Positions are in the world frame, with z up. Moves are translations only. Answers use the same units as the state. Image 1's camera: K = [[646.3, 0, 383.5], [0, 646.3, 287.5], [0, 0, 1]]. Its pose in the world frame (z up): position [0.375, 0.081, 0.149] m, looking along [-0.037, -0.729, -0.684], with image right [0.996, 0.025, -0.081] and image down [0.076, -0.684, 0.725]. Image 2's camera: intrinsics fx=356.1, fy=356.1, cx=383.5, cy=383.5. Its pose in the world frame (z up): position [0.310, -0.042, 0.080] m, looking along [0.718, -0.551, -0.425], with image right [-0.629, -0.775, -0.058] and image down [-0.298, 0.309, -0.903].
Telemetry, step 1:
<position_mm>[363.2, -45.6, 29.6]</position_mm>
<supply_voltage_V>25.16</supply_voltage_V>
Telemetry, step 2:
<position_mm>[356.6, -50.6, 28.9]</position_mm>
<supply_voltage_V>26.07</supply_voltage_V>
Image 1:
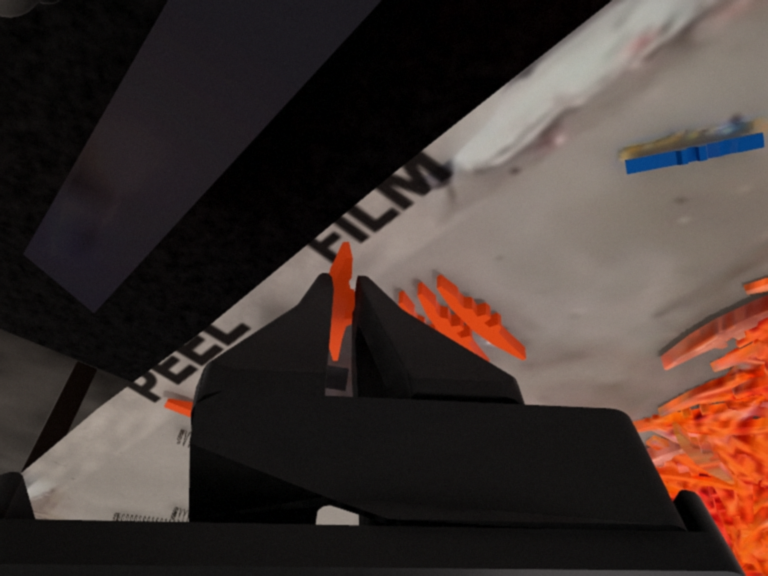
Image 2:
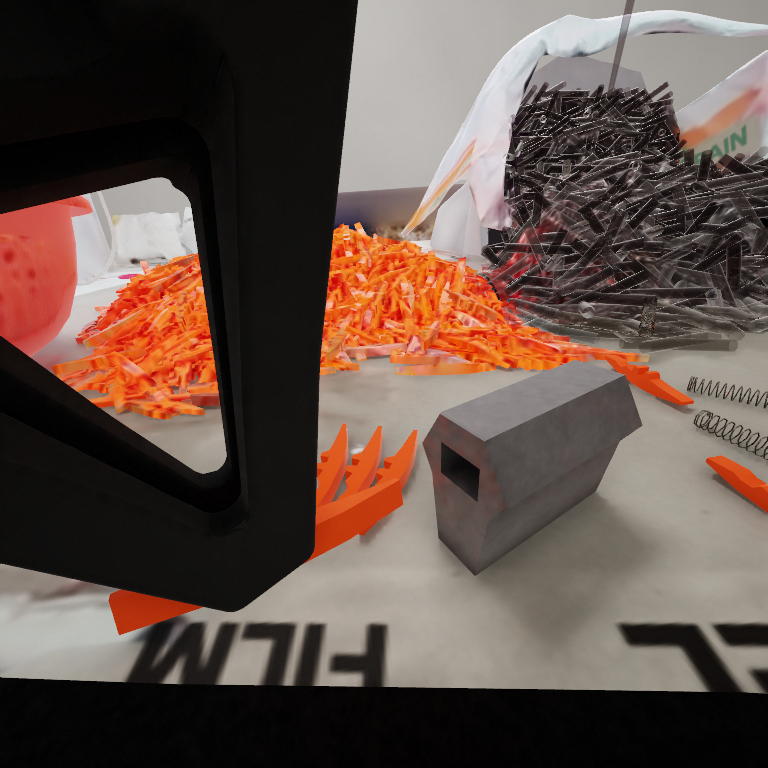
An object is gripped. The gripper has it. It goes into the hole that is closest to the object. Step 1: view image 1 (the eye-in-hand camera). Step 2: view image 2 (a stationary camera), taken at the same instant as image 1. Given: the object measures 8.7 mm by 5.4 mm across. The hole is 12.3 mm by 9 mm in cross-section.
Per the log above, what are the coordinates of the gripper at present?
[356.6, -50.6, 28.9]
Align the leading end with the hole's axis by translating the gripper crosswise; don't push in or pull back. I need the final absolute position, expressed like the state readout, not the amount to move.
[356.3, -50.6, 26.9]
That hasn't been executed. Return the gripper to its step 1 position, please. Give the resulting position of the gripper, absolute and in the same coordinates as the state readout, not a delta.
[363.2, -45.6, 29.6]
